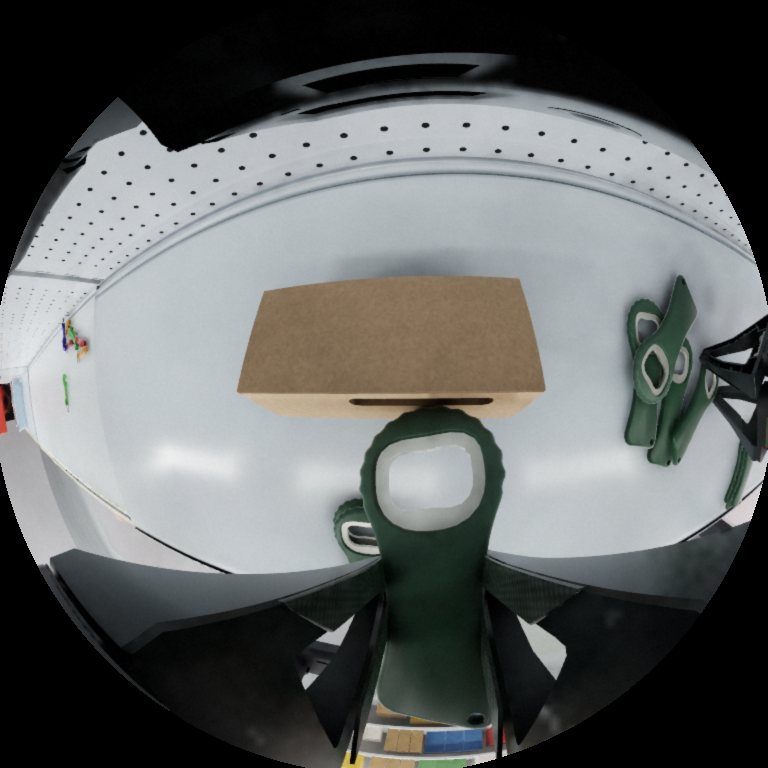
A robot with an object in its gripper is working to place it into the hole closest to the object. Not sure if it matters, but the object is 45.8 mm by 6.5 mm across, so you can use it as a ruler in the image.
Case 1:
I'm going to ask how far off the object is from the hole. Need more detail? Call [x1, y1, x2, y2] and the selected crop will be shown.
[110, 240, 580, 710]
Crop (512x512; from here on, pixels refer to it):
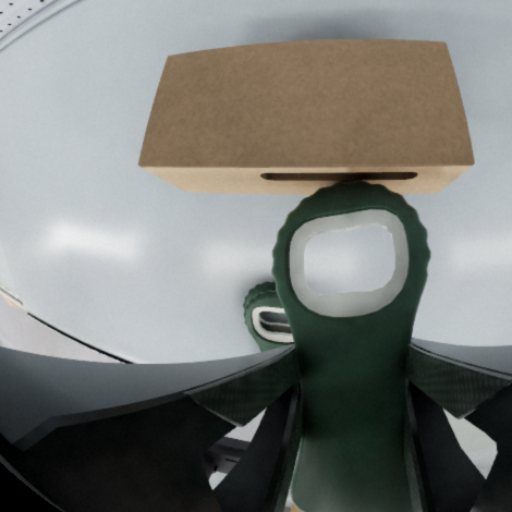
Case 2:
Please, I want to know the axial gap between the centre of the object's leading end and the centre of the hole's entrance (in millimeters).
0.6 mm
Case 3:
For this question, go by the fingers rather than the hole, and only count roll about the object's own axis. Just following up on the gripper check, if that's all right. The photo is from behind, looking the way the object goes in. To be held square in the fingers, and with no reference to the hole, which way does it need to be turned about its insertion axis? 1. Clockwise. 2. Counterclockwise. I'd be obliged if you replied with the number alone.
1
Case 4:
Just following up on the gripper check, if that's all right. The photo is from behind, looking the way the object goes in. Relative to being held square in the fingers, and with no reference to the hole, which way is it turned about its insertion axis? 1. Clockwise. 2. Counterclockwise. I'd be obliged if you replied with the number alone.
2
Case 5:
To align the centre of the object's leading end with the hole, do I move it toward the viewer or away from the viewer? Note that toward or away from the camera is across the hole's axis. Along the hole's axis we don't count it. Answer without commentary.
toward
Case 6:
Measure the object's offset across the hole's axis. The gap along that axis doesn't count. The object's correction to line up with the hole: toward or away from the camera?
Toward
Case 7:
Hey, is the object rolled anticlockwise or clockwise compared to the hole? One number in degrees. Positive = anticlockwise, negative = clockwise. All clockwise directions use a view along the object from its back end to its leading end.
+16
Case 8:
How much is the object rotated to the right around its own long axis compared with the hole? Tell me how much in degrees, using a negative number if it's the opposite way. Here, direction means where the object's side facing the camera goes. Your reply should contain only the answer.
-16
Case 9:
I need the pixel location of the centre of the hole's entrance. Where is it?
(339,176)
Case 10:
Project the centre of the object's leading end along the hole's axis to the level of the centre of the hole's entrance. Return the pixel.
(340,181)
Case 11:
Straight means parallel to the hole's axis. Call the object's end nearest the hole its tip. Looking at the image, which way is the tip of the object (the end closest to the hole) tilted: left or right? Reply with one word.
left
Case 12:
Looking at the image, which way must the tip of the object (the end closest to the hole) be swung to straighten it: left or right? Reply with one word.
right
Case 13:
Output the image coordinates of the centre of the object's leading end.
(340,183)
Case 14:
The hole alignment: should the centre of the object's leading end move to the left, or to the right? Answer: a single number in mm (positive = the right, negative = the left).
-0.3
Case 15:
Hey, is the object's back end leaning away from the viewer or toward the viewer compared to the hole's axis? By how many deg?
toward, 12 deg
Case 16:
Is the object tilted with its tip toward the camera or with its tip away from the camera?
It's tilted 12° with its tip away from the camera.
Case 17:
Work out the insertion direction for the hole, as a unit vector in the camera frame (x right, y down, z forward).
[0.04, -0.94, 0.35]
